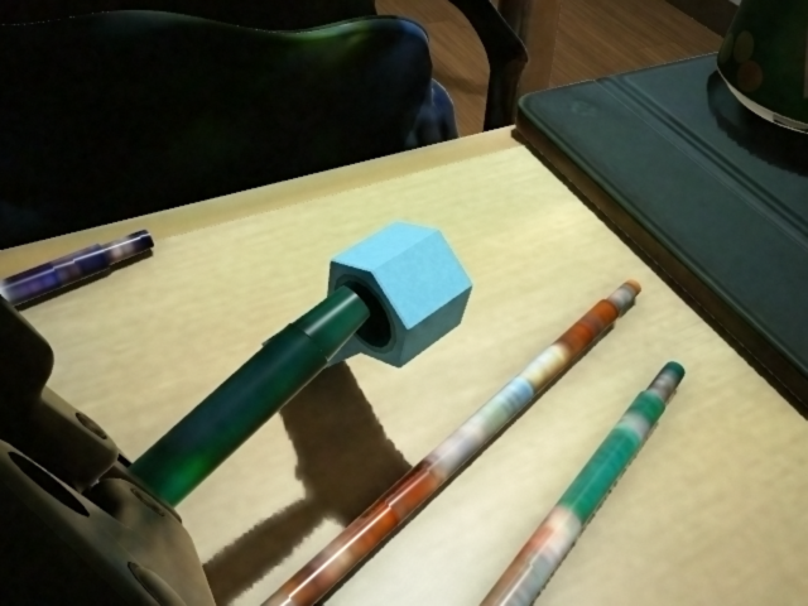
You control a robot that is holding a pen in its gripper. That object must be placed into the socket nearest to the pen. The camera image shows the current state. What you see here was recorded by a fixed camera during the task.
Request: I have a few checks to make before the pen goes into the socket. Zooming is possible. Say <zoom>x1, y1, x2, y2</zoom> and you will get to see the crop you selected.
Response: <zoom>190, 210, 450, 470</zoom>
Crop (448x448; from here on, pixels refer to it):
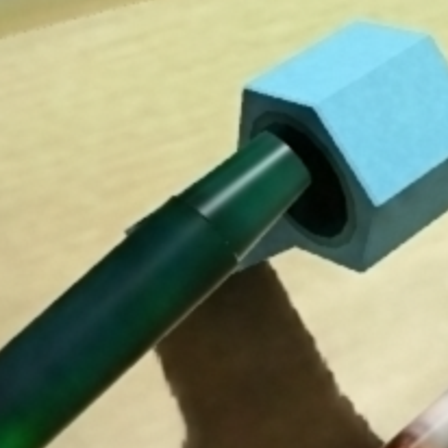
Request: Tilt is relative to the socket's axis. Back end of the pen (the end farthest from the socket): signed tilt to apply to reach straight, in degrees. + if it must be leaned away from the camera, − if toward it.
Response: -14°
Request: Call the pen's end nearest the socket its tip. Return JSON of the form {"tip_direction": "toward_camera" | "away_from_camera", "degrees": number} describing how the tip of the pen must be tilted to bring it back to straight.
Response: {"tip_direction": "away_from_camera", "degrees": 14}
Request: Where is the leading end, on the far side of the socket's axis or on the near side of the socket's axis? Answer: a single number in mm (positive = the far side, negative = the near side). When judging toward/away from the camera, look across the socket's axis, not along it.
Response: -5.0
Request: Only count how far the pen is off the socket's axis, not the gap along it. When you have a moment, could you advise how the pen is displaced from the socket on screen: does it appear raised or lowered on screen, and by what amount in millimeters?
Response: Raised, 3.5 mm
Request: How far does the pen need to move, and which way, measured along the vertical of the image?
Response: 3.5 mm toward the bottom
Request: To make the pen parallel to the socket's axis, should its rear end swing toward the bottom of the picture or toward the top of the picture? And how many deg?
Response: up, 9°
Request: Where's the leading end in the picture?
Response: [287, 156]
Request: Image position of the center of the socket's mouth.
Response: [301, 180]
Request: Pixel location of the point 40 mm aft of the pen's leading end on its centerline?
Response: [37, 384]
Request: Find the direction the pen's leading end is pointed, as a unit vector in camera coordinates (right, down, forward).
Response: [0.70, -0.65, 0.29]
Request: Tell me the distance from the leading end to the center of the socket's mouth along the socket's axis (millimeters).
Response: 2.6 mm
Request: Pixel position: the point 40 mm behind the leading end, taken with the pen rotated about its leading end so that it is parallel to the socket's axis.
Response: [10, 331]
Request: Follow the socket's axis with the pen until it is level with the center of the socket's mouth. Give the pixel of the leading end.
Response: [302, 147]
